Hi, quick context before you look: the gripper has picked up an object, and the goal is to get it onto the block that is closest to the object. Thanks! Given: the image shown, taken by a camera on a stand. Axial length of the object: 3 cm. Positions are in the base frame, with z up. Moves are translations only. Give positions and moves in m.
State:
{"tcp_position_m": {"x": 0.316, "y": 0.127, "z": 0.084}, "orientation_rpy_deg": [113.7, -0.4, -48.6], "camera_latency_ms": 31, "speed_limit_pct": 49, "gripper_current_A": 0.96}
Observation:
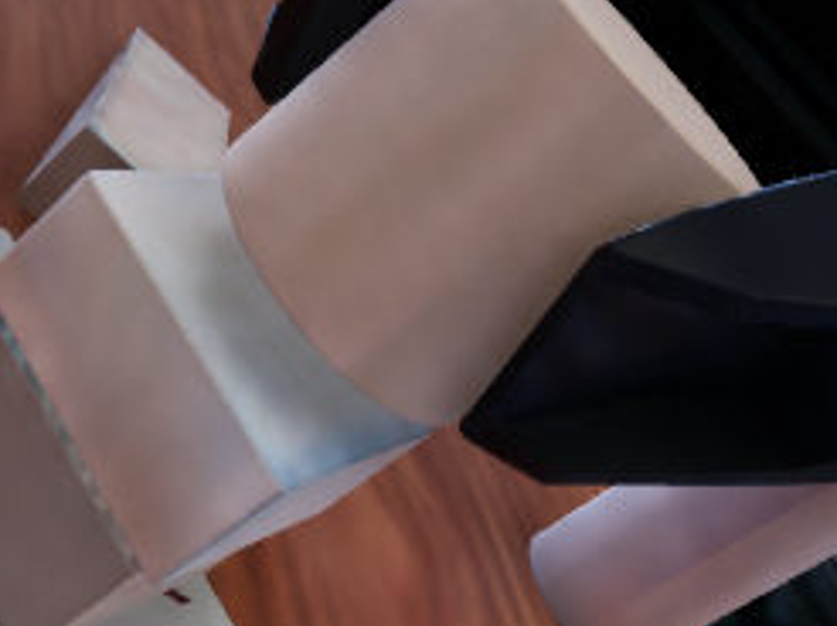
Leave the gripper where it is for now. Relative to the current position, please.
{"x": 0.000, "y": 0.000, "z": 0.000}

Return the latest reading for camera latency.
31 ms

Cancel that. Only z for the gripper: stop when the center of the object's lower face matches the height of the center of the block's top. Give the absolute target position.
{"x": 0.316, "y": 0.127, "z": 0.077}
